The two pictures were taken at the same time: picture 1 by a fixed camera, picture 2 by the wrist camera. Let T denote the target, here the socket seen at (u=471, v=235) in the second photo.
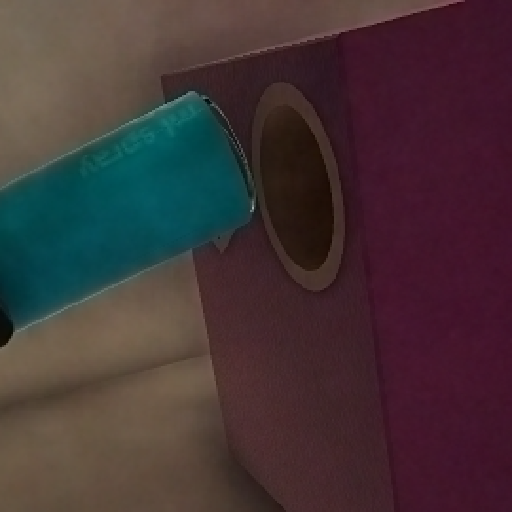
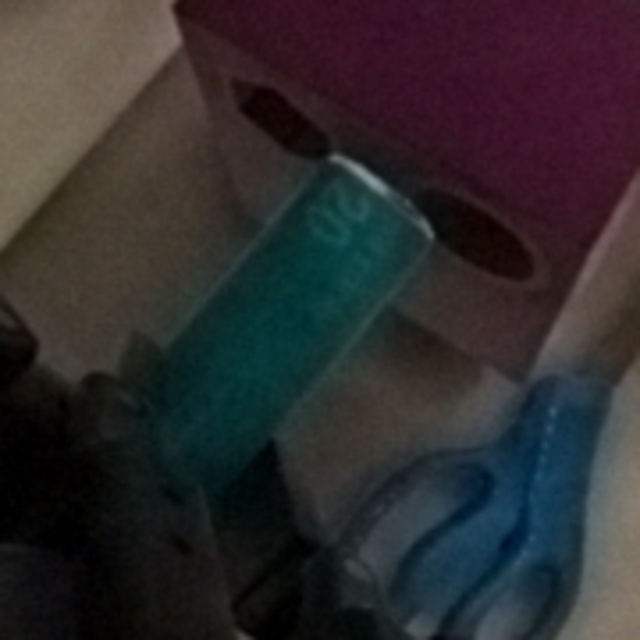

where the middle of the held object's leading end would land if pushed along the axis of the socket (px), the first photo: (250, 147)
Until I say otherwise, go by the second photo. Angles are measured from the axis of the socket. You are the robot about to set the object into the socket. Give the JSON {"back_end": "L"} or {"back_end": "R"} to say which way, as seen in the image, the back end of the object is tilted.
{"back_end": "L"}
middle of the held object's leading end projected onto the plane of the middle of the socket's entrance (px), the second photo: (396, 176)
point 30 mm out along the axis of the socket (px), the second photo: (369, 381)
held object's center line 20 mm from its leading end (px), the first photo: (119, 206)
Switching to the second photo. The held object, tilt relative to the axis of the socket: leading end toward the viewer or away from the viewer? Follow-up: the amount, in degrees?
13.4° toward
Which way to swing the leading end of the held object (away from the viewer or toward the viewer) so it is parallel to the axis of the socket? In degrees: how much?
13.4° away
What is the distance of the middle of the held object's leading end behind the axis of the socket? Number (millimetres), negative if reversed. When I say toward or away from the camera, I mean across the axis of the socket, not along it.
-2.9
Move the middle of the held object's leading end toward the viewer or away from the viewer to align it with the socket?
away
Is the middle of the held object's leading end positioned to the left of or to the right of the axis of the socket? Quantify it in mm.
16.1 mm left
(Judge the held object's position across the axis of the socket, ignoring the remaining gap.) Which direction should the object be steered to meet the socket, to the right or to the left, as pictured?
It should be steered to the right.
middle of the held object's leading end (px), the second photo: (385, 191)
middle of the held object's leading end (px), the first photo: (230, 152)
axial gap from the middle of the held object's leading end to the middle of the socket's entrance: 3.3 mm
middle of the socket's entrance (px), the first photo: (293, 189)
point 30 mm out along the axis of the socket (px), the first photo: (99, 240)
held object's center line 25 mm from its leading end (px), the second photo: (289, 309)
